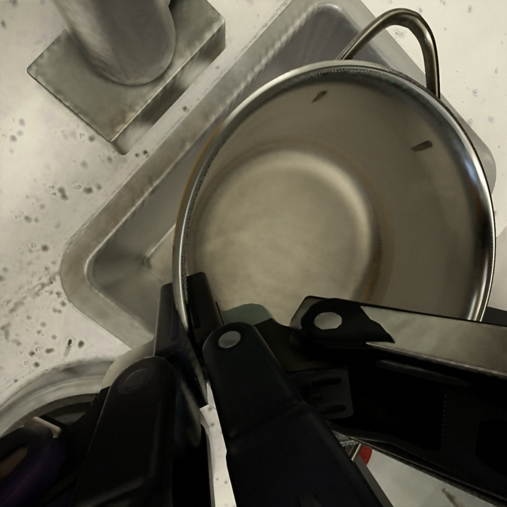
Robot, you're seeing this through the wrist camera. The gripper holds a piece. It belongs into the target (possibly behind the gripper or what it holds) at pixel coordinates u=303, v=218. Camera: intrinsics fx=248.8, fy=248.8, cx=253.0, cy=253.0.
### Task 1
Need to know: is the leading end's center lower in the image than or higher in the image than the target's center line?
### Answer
lower
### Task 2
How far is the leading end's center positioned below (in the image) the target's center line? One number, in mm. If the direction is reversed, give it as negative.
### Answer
+19.5
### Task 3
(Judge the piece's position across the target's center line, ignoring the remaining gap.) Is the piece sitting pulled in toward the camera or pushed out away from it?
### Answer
Pulled in toward the camera, 14.5 mm.
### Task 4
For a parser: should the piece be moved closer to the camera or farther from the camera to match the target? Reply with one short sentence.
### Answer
It should be moved farther from the camera.
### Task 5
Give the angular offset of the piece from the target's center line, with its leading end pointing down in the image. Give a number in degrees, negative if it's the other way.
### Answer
-2.3
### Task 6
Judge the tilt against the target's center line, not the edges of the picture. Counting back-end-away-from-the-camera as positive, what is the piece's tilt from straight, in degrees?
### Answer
9.2 degrees
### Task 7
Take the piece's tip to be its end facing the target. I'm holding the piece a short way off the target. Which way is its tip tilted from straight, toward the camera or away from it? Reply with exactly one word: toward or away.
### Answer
toward
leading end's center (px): (290, 251)
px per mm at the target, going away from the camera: 1.5
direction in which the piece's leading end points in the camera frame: [-0.30, -0.07, 0.95]
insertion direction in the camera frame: [-0.14, -0.05, 0.99]
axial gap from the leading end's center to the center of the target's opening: 14.1 mm
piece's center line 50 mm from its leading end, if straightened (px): (329, 257)
